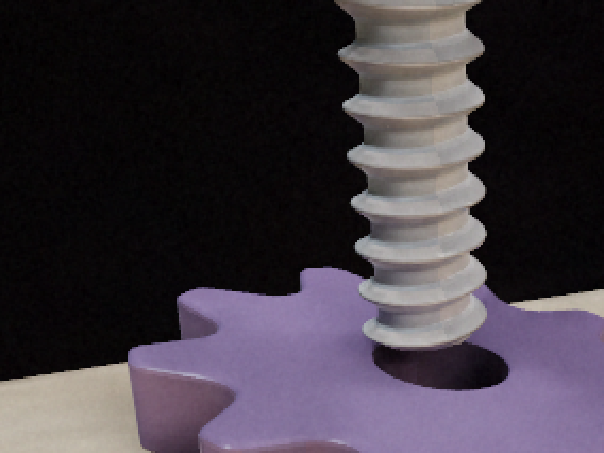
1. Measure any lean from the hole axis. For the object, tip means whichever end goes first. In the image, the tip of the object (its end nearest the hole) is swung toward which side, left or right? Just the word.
right

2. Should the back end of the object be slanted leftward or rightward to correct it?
It should be slanted rightward.

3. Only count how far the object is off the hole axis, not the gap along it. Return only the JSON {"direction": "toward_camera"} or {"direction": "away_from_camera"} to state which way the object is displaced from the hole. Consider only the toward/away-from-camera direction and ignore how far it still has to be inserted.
{"direction": "away_from_camera"}

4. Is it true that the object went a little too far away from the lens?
Yes

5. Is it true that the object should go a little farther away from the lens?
No

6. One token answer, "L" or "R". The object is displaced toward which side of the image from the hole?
L
